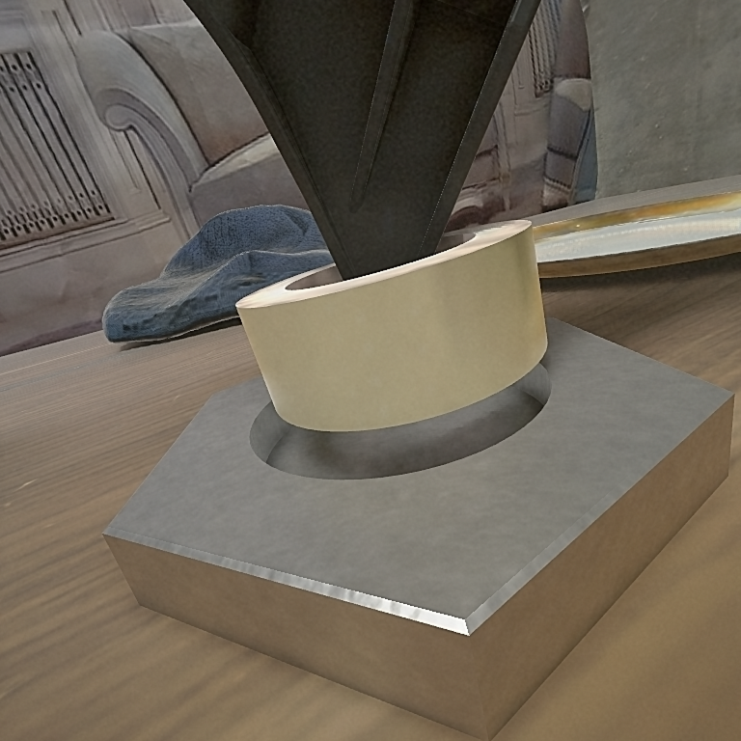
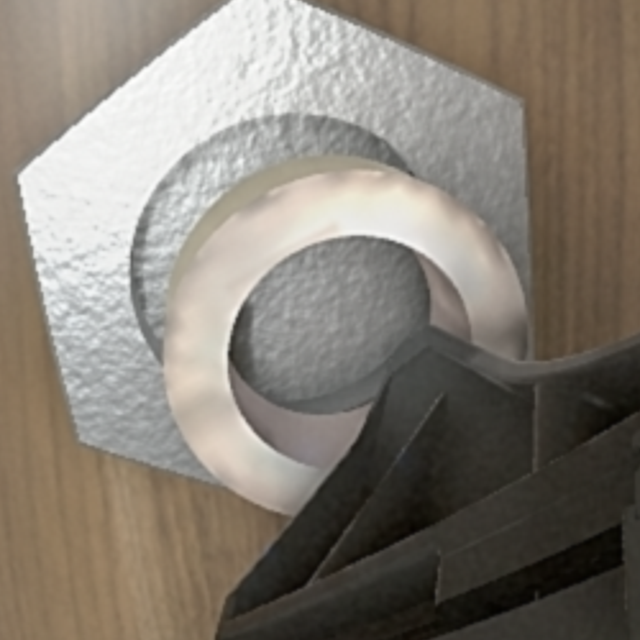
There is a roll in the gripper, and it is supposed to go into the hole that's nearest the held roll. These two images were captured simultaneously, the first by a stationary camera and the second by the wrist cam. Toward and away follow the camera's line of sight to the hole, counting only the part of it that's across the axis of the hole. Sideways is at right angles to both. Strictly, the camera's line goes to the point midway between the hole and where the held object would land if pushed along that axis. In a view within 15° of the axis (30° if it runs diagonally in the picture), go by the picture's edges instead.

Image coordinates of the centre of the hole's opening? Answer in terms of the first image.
(393, 392)
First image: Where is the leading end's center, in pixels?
(403, 360)
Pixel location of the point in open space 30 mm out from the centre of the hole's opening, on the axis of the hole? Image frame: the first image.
(367, 268)
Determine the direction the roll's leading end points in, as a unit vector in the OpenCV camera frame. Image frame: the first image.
[0.26, 0.91, 0.33]
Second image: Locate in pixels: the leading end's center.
(328, 316)
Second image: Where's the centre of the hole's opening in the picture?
(293, 277)
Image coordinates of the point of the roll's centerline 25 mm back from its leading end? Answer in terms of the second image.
(352, 356)
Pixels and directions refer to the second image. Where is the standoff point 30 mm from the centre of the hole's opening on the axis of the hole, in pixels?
(313, 327)
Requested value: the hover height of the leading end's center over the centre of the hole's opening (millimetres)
4.1 mm
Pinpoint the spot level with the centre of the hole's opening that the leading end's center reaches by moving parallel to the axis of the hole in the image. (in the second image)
(325, 310)
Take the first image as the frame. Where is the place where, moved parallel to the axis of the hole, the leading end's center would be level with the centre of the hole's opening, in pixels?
(406, 375)
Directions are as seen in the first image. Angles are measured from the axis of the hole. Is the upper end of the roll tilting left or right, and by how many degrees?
Left, 3 degrees
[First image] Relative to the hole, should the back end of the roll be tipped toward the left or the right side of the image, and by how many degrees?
Toward the right side, 3 degrees
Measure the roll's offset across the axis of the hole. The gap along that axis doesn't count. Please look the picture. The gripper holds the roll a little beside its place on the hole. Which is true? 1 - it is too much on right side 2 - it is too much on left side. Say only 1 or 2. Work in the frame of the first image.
1
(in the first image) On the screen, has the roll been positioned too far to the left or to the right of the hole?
It has been positioned too far to the right.
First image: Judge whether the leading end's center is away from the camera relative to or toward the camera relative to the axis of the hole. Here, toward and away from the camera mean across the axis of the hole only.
away
